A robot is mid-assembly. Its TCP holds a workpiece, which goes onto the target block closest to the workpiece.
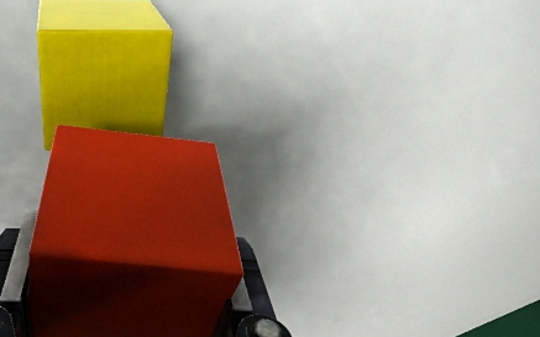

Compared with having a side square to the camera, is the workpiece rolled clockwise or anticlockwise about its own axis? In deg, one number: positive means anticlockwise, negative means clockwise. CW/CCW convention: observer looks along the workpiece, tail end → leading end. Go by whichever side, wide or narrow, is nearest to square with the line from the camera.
-7.1
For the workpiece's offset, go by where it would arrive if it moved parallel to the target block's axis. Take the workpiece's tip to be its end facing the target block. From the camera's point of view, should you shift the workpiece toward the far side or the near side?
The near side
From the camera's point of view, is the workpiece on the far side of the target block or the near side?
The far side
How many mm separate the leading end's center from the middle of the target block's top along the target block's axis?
37.6 mm
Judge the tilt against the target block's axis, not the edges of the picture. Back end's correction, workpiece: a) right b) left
a
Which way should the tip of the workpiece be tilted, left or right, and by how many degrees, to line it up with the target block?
Left, 9.9 degrees
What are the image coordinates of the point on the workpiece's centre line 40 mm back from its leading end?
(124,291)
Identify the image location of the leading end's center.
(126,189)
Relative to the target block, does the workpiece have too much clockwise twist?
Yes.
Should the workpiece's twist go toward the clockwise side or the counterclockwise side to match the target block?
counterclockwise
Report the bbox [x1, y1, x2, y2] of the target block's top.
[36, 29, 174, 151]
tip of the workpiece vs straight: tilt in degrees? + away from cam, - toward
-6.5°
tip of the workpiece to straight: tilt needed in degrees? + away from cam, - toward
+6.5°
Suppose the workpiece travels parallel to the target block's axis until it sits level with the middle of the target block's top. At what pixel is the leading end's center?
(114,136)
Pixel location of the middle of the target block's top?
(105,94)
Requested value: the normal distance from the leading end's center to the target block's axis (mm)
18.8 mm
